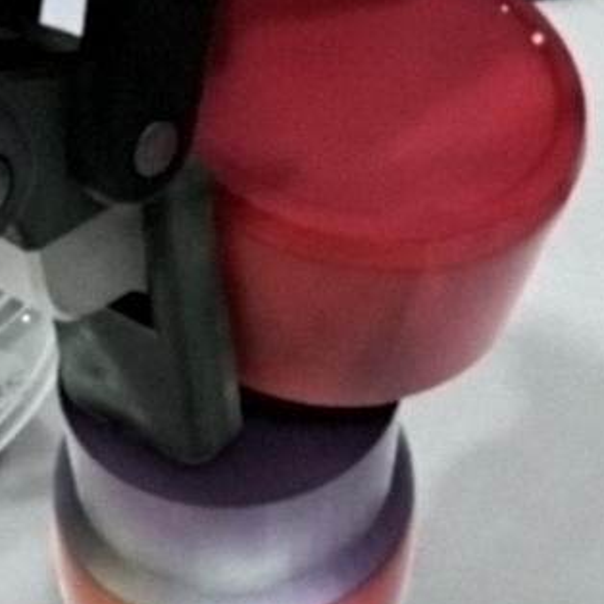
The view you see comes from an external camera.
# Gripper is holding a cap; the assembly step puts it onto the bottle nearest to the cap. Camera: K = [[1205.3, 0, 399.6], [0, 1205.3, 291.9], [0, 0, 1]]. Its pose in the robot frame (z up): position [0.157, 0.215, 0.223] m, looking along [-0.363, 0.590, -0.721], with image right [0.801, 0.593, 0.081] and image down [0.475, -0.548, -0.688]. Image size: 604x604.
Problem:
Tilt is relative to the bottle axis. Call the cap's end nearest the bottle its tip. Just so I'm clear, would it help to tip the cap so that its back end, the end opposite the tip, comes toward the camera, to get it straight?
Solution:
No
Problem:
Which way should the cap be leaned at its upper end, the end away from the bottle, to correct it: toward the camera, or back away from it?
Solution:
Back away from it
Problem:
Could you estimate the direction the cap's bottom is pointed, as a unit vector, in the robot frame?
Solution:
[-0.15, -0.01, -0.99]
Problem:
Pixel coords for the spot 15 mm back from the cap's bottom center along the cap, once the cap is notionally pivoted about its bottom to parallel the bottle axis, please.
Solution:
(330, 131)
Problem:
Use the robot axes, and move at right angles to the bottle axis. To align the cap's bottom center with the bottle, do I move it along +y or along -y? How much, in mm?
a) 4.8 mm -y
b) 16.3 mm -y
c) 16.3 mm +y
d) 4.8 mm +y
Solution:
b
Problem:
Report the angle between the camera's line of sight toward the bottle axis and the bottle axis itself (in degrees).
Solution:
40
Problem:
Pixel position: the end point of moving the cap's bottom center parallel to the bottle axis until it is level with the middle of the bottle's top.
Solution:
(322, 291)
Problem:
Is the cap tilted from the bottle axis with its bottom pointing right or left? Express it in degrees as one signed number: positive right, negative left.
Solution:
-7
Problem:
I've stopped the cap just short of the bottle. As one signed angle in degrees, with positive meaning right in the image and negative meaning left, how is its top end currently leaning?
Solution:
7°
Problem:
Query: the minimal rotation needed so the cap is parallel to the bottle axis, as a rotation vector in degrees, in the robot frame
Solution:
[0, -8, 0]
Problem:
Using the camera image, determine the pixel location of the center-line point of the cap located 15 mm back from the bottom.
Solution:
(346, 140)
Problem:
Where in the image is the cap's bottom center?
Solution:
(325, 227)
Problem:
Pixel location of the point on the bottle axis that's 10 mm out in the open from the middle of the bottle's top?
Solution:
(230, 305)
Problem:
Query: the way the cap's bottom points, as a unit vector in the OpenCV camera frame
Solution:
[-0.20, 0.62, 0.76]
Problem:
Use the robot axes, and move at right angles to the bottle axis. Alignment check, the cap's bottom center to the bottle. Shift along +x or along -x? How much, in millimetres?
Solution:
0.8 mm -x
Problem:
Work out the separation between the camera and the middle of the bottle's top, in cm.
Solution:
14.8 cm
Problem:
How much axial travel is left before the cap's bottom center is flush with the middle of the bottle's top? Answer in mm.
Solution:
11.3 mm
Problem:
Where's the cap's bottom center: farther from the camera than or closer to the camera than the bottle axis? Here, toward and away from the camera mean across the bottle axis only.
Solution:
Farther
